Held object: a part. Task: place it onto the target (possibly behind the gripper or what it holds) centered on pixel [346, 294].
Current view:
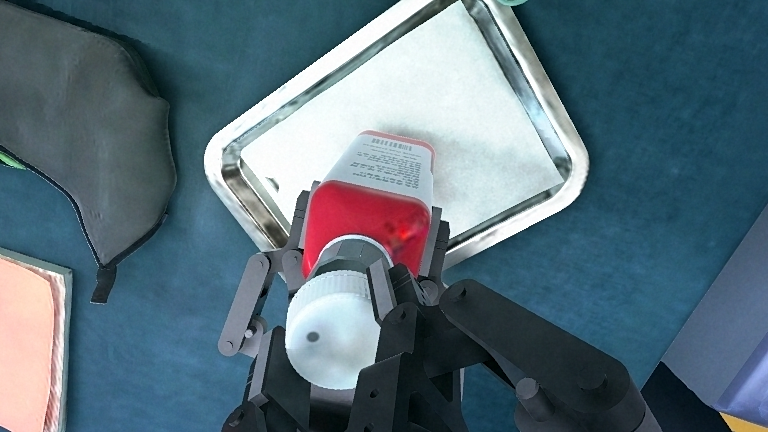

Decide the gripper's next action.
Swing the part's tail end 13.0° left and 4.8° farther from the camera, pivoting on its leading end. Move the part 1.0 mm left and 1.6 mm closer to the camera. Then push it straight on.
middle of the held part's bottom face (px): [341, 316]
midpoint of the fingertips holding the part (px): [337, 321]
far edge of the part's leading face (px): [327, 360]
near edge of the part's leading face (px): [356, 270]
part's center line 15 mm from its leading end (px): [343, 340]
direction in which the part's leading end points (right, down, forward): [-0.13, -0.36, 0.92]
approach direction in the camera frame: [0.11, -0.37, 0.92]
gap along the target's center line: 13.3 mm
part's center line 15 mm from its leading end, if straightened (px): [333, 340]
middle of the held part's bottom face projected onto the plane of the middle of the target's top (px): [347, 298]
